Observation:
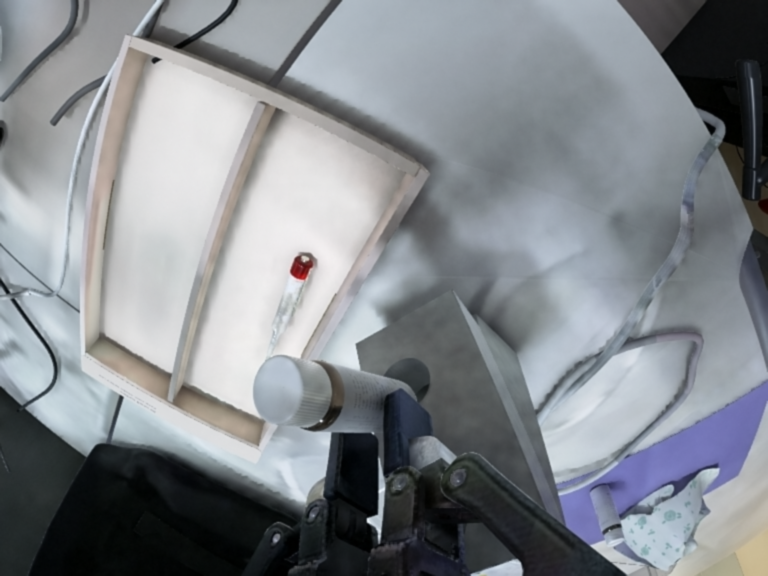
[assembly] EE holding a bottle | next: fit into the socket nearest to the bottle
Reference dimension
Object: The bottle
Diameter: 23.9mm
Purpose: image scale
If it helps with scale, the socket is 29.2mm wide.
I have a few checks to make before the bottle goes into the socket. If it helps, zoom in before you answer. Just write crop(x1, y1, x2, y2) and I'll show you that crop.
crop(190, 270, 480, 560)
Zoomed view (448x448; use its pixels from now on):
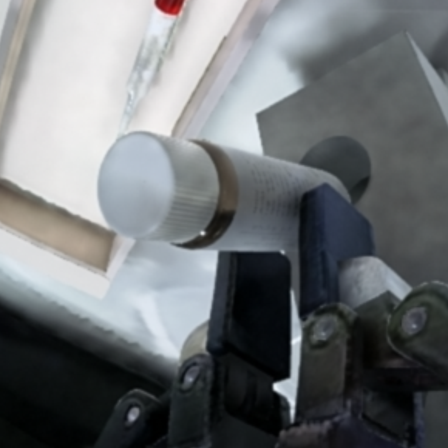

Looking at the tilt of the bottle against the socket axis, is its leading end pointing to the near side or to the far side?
Far side

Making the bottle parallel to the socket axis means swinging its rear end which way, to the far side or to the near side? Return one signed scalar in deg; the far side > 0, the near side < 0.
11

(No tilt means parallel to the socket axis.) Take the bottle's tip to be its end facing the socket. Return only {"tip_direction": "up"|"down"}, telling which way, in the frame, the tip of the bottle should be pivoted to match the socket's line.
{"tip_direction": "down"}

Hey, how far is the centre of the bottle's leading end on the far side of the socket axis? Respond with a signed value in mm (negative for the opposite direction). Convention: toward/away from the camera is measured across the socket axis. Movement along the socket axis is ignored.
-15

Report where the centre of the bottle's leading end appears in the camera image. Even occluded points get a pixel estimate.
(316, 210)

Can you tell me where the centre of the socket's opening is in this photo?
(331, 175)

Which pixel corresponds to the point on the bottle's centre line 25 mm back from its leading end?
(272, 205)

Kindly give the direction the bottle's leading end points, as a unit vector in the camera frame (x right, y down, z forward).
[0.48, 0.31, 0.82]

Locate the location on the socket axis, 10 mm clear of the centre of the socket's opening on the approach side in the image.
(316, 165)

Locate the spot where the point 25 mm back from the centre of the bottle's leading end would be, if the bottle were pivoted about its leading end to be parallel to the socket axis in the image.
(269, 181)

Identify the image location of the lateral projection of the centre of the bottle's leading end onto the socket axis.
(305, 157)

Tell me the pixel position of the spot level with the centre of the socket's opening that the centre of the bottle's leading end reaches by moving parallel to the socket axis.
(343, 226)
